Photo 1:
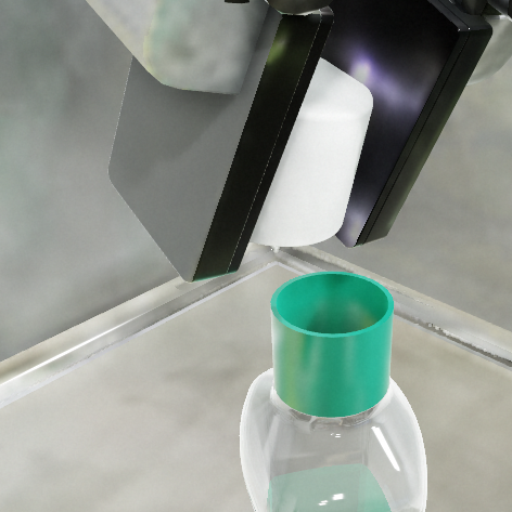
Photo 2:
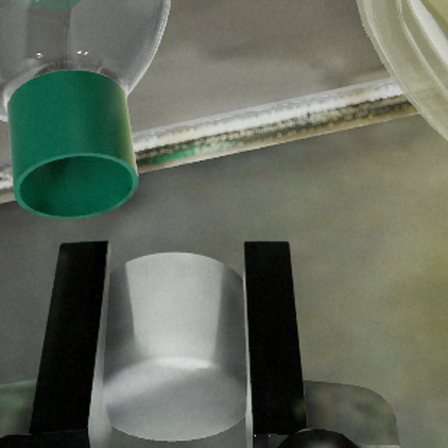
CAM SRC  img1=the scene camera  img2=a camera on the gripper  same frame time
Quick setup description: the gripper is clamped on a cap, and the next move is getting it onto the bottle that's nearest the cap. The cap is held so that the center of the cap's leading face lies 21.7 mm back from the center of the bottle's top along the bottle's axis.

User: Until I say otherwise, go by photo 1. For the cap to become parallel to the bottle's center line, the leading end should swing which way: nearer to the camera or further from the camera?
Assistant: nearer
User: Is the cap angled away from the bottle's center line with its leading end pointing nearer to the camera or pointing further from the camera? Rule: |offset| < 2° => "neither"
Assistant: further
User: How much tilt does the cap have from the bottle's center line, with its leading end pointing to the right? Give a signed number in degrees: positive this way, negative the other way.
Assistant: -12
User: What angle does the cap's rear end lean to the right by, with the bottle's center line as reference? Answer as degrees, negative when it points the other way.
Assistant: 12
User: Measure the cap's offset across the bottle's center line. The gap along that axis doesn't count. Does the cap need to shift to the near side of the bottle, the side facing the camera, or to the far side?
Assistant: far
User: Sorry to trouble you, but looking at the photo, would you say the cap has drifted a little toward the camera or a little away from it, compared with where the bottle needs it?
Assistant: toward
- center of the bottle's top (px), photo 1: (332, 302)
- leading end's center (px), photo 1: (262, 201)
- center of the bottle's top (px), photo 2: (76, 187)
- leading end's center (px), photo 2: (173, 297)
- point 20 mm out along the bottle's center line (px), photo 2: (89, 298)
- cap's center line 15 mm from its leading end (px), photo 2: (174, 382)
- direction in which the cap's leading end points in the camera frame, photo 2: [-0.03, -0.75, 0.66]
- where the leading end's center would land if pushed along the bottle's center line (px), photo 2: (154, 178)
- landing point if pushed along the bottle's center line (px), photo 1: (268, 329)
